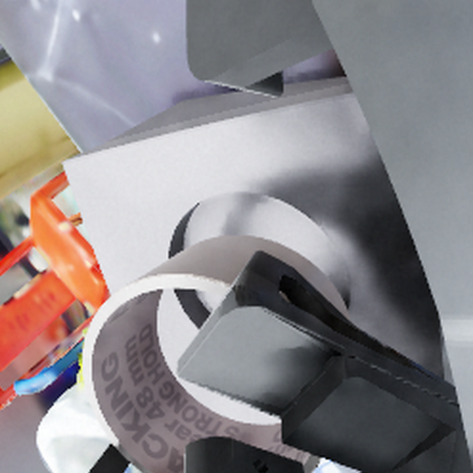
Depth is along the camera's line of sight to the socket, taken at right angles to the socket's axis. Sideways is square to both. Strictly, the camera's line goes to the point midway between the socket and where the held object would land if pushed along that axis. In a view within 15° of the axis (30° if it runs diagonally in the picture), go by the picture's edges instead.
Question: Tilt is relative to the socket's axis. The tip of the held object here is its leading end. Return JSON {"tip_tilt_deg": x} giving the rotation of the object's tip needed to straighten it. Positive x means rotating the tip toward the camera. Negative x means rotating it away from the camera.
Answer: {"tip_tilt_deg": 11}
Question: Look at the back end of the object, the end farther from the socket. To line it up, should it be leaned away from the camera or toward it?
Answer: Away
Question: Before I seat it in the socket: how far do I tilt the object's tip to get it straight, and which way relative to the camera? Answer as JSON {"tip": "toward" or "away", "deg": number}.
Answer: {"tip": "toward", "deg": 11}
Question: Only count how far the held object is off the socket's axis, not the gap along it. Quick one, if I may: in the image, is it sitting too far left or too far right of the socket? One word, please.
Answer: right
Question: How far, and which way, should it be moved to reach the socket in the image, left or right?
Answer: 11 mm left
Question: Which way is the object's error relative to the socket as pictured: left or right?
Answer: Right
